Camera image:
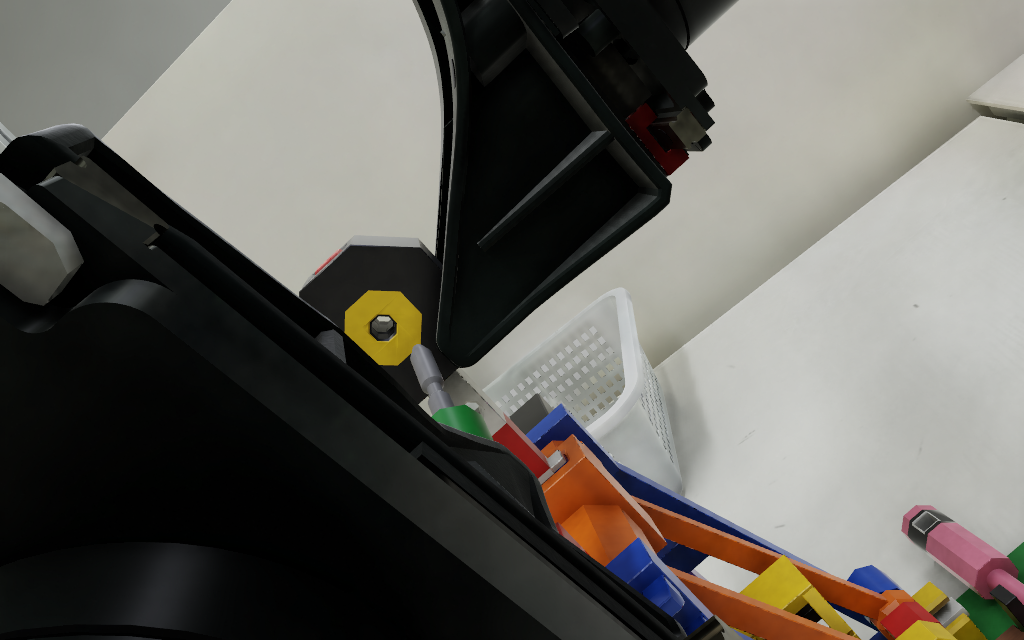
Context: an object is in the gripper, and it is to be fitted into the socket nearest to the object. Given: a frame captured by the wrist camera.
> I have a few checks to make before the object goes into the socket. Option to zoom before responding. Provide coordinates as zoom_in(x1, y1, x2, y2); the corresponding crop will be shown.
zoom_in(370, 300, 500, 430)
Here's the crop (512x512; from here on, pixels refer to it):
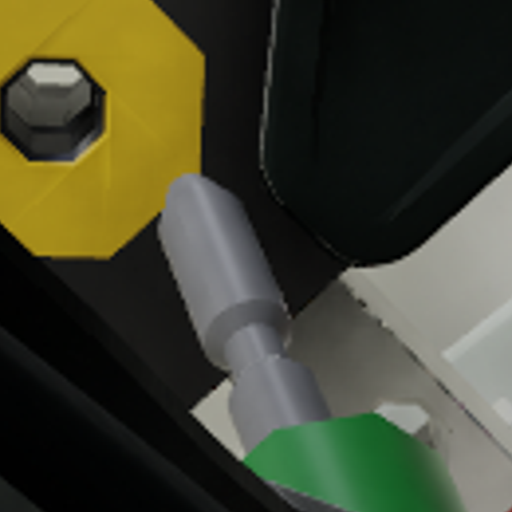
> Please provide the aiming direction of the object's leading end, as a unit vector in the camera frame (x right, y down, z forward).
[-0.33, -0.56, 0.76]
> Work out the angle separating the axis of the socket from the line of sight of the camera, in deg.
12°
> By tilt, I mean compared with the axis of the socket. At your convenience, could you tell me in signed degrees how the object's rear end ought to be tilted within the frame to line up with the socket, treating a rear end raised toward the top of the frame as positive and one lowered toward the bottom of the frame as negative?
+24°
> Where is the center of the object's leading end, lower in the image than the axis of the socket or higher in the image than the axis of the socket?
Lower
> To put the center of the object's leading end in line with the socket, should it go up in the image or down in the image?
Up
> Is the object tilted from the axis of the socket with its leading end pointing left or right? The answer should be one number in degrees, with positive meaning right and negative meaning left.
-12
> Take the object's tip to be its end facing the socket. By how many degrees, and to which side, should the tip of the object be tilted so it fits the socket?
12° to the right
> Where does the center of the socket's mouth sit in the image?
[52, 111]
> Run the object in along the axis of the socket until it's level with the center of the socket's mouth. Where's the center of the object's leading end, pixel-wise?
[178, 128]
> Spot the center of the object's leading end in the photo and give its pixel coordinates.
[187, 188]
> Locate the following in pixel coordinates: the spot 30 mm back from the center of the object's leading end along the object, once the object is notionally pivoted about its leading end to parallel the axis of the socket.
[203, 300]
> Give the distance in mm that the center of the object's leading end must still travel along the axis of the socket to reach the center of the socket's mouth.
Hard to tell when looking along the axis: roughly 3 to 29 mm. A look from the side would settle it.
